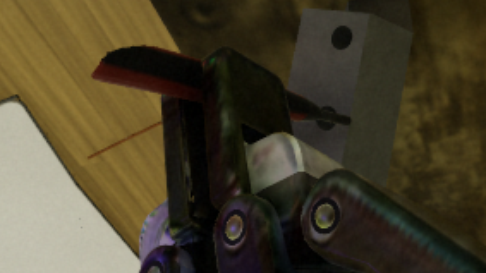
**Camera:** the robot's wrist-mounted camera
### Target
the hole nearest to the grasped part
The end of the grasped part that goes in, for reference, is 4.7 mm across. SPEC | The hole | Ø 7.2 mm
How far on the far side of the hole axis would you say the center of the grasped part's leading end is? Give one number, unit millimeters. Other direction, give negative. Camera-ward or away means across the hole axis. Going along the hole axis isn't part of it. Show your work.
Leading end at (347, 120), hole at (326, 118)
Gap along the axis ≈ 0.0 mm
Pushed straight in, it lands at (347, 120)
Its miss has a component of 20.7 px towards the camera
Scale that way ≈ 2.96 px/mm
Offset = 20.7 / 2.96 = 7.0 mm
Answer: -7.0

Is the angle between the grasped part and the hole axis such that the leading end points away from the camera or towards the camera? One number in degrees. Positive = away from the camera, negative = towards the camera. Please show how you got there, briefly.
If it were straight, the grasped part would be seen about 32° from end-on
It's seen about 32° from end-on
Its tail end leans 32 - 32 = 0°
Answer: 0
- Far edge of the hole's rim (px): (316, 115)
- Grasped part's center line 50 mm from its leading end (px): (234, 94)
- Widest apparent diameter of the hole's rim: 25 px
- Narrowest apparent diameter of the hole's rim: 21 px
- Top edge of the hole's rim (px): (329, 105)
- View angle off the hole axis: 34 deg
